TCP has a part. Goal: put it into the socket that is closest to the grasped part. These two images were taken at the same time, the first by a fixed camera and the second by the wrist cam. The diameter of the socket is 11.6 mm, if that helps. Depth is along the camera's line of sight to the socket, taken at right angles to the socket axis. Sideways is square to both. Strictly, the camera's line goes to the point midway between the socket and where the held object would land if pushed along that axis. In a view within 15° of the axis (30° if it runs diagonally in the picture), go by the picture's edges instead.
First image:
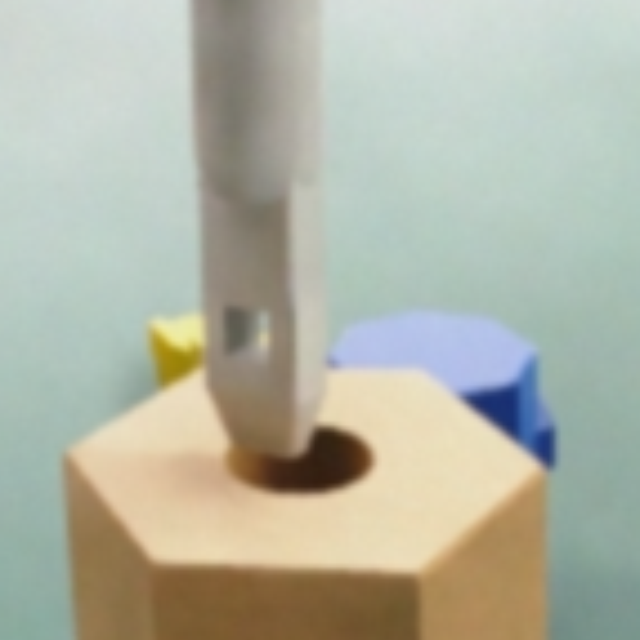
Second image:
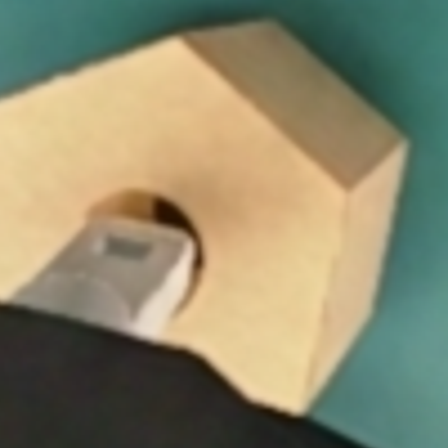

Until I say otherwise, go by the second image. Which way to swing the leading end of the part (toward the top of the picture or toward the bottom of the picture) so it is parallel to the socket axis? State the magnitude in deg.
down, 8 degrees

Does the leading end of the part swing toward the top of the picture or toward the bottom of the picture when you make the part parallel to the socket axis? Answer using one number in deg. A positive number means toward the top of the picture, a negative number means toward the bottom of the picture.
-8

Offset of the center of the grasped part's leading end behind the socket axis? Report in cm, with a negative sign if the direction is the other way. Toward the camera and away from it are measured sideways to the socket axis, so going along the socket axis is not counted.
-0.26

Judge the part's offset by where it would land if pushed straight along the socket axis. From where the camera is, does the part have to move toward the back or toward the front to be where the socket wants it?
back
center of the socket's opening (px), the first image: x=299, y=457
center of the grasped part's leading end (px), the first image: x=267, y=450
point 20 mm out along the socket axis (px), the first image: x=291, y=218
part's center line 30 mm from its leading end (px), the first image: x=257, y=67
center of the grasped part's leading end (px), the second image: x=151, y=236
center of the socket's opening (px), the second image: x=136, y=258
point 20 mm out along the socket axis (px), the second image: x=48, y=311
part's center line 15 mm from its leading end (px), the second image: x=100, y=301
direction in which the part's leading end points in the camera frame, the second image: [0.37, -0.19, 0.91]
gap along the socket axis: 0.14 cm
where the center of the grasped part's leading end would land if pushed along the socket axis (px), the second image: x=156, y=233
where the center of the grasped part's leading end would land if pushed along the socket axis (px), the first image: x=268, y=465
